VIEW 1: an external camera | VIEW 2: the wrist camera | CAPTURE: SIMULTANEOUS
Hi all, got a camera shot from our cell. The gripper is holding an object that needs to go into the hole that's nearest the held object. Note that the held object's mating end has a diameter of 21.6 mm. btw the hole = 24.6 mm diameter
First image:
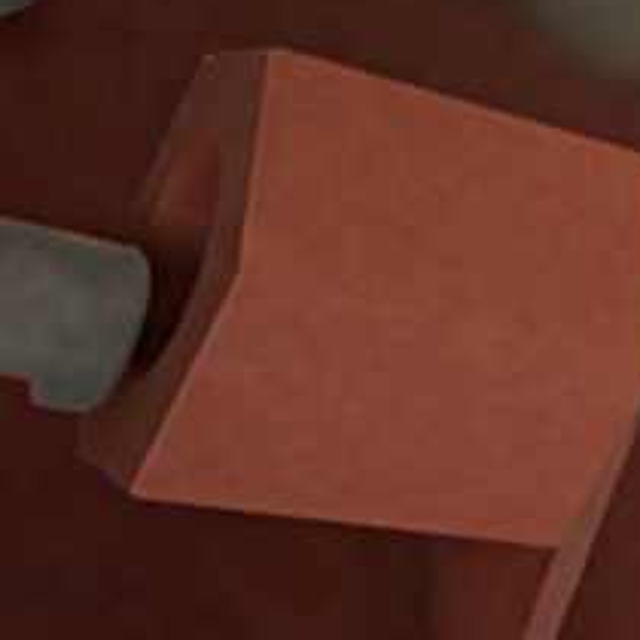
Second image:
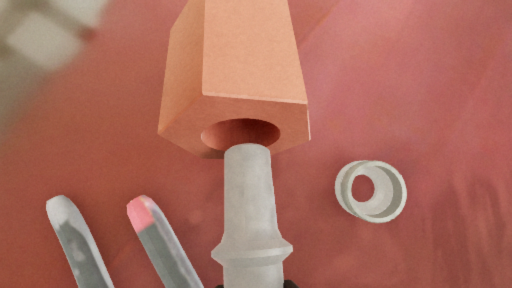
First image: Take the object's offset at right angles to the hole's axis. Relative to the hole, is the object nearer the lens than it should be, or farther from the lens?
Farther
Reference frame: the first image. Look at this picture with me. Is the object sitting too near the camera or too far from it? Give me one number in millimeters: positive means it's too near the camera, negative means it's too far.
-7.0 mm
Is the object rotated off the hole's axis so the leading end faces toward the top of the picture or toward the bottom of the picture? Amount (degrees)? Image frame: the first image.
Down, 1°
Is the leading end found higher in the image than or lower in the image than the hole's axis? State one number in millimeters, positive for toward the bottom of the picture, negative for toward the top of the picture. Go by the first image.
8.1
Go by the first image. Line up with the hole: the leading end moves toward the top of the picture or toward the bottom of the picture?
Up
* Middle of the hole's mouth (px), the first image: (169, 255)
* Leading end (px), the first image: (119, 331)
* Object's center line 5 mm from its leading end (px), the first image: (65, 320)
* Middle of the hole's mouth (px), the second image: (241, 138)
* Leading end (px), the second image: (247, 151)
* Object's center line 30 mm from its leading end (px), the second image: (251, 243)
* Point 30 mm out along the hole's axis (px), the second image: (246, 244)
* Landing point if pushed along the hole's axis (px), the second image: (247, 149)
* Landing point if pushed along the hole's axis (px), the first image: (126, 332)
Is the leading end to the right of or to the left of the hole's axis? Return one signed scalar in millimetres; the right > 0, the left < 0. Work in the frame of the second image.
1.6
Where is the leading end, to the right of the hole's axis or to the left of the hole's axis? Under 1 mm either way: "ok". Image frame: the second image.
Right
